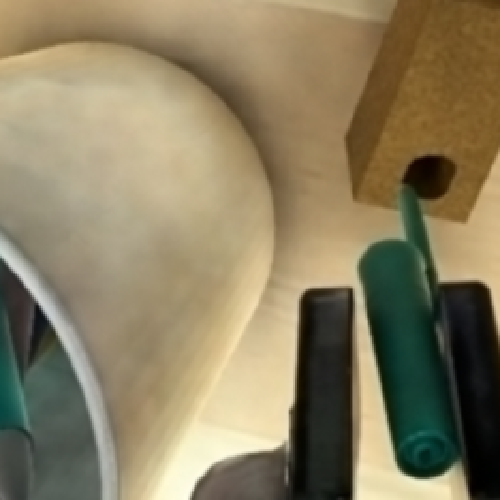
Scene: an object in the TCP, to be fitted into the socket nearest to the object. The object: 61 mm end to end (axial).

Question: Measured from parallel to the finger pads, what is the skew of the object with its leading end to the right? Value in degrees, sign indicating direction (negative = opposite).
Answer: -3
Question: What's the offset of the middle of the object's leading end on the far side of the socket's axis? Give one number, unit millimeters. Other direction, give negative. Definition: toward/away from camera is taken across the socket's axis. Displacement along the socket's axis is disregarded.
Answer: -7.5
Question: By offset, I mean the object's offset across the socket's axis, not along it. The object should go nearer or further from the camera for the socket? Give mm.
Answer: Further, 7.5 mm.
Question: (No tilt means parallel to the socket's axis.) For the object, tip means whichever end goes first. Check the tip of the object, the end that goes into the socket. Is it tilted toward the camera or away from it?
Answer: Away from it
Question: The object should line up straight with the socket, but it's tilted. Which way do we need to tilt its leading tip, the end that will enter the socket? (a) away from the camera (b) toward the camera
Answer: b
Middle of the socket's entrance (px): [428, 177]
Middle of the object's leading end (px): [405, 191]
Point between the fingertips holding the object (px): [397, 328]
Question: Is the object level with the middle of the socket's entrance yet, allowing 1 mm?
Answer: No
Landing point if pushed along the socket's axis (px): [397, 148]
